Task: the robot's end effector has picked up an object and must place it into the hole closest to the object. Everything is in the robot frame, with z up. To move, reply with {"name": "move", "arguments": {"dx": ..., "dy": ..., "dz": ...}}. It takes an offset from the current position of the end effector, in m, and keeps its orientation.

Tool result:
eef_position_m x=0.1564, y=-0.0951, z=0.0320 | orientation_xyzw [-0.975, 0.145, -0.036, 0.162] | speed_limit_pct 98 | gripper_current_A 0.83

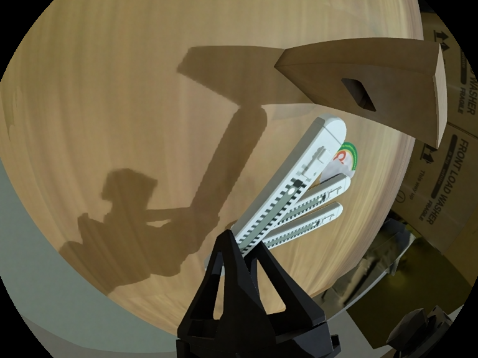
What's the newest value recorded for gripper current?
0.83 A
